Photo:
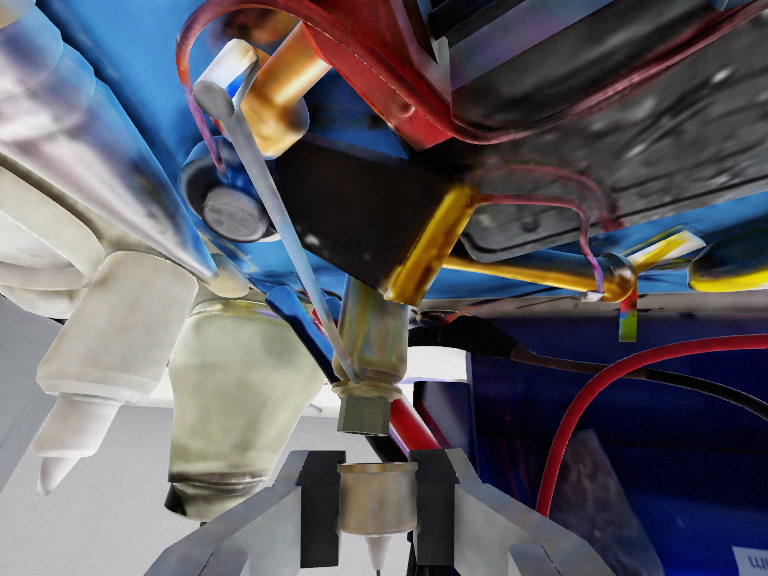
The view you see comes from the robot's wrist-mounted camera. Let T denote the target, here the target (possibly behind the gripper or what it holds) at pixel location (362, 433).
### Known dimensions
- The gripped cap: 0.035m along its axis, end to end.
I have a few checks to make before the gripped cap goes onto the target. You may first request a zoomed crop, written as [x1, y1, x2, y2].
[300, 366, 510, 576]
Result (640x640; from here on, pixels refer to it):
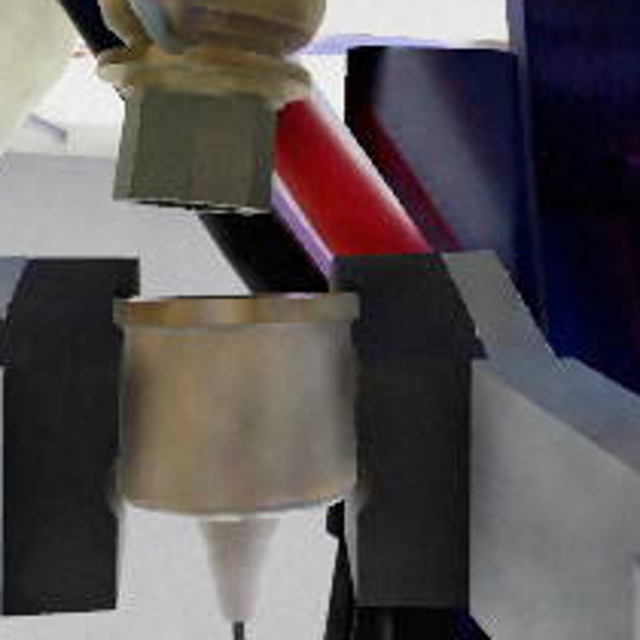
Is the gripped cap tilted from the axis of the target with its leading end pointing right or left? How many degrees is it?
5 deg left
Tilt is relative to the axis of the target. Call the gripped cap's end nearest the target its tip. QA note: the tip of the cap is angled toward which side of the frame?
Left
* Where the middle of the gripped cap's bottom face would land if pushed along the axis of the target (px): [242, 208]
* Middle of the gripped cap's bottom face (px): [235, 296]
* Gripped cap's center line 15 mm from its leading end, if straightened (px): [218, 537]
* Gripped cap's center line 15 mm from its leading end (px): [237, 538]
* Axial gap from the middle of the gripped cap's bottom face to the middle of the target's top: 6.4 mm
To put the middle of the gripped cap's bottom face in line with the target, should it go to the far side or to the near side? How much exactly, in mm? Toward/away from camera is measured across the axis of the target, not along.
Hard to tell from this view: somewhere between 8.0 mm to the near side and 11.0 mm to the far side. I'd look again from closer, or from another side.
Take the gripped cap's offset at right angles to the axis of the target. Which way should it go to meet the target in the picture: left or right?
Left
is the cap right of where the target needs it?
yes
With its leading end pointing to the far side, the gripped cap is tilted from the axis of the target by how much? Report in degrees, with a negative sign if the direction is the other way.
1
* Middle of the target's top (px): [191, 206]
